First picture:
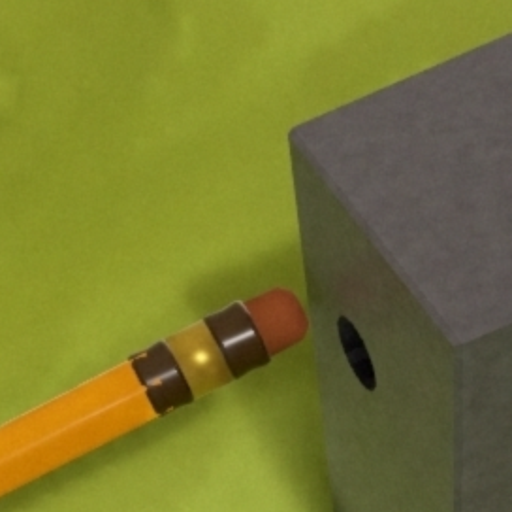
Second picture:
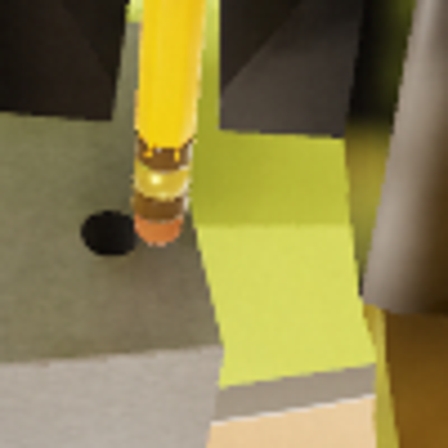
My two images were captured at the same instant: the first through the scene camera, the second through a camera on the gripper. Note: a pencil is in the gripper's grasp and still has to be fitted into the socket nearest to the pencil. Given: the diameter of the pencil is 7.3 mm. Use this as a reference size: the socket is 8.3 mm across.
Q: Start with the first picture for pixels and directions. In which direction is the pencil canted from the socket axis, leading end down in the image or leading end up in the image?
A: up
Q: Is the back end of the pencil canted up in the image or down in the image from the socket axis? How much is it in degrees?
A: down, 4°
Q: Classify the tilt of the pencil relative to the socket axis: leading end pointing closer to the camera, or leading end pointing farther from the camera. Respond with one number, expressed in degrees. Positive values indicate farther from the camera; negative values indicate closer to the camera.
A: -6
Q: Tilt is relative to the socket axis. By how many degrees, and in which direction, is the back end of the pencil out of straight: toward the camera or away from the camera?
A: 6°, away from the camera
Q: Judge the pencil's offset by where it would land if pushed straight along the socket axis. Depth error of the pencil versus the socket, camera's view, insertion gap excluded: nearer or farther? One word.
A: farther
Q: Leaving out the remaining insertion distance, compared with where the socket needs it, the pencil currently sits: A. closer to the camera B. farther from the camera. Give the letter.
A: B
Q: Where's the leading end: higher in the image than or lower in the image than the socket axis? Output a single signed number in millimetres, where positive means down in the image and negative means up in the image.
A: -6.5
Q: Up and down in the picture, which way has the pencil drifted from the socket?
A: Up
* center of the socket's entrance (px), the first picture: [356, 353]
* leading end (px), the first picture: [301, 307]
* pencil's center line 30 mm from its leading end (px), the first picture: [40, 440]
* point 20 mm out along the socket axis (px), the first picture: [174, 431]
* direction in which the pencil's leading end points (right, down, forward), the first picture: [0.89, -0.45, -0.12]
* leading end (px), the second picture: [157, 234]
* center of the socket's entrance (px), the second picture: [110, 233]
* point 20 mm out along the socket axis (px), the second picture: [116, 132]
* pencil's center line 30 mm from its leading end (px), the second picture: [171, 52]
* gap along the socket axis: 3.0 mm
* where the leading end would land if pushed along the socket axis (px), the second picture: [155, 248]
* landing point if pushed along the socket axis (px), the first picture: [328, 295]
